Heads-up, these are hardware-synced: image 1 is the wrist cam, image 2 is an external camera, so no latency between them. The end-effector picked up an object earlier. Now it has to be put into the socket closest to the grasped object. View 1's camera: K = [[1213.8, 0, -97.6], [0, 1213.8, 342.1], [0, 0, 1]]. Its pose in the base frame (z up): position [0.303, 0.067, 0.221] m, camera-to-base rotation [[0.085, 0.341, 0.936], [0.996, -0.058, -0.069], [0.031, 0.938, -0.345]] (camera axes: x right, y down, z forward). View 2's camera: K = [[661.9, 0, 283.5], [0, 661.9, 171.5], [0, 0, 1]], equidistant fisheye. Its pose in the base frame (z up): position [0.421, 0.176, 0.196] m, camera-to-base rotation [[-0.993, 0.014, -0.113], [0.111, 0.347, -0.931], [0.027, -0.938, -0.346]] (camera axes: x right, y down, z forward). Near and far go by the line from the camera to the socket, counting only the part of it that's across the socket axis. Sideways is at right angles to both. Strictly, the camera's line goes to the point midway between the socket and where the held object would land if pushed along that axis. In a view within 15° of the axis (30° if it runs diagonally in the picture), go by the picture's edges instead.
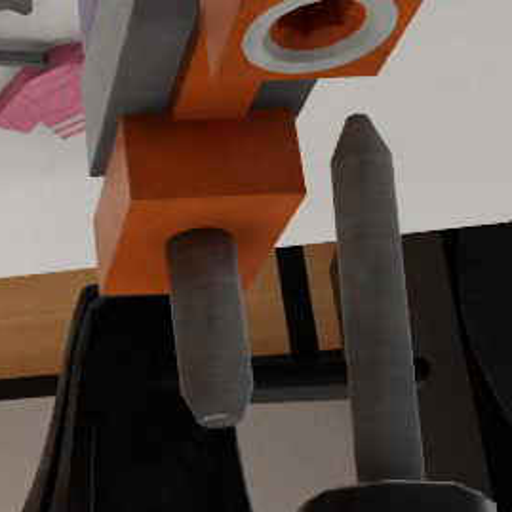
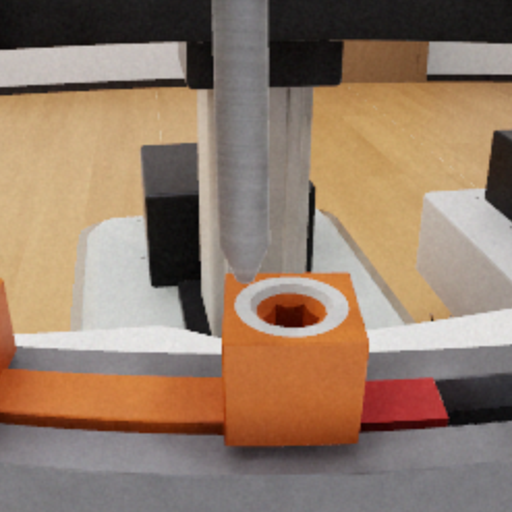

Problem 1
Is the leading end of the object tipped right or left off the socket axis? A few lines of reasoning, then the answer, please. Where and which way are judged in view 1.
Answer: Leading end at (356, 116)
30 mm back along its center line: (382, 393)
If it were straight, that would be at (407, 391)
The difference has a component of 24.6 px left
At about 11.24 px/mm, that's 24.6 / 11.24 = 2.2 mm
Its rear end leans asin(2.2 / 30) = 4° that way, so its leading end points right
Answer: right
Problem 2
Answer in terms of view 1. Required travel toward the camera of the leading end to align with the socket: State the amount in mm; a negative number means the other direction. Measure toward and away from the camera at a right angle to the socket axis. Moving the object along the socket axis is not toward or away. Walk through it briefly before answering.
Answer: View 1: leading end at (356, 116), socket at (318, 32)
View 2: leading end at (245, 281), socket at (291, 304)
Let g be the gap along the axis, d the offset away from view 1's camera, and s the offset to the right in view 1
s ≈ 2.2 mm
In view 1 it looks 9.3 mm out along the axis: 0.85 g + 0.53 d - 0.01 s = 9.3
In view 2 it looks -5.7 mm across the axis (right is positive): -0.89 d + 0.45 s = -5.7
Solving: g = 6.3 mm, d = 7.5 mm
Answer: 7.5
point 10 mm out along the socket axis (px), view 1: (333, 118)
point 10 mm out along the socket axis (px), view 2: (294, 236)
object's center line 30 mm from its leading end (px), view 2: (240, 28)
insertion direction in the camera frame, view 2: [-0.03, 0.94, 0.35]
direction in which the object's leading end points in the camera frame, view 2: [0.00, 0.96, 0.28]
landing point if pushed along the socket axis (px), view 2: (245, 324)
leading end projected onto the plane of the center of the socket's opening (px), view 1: (347, 64)
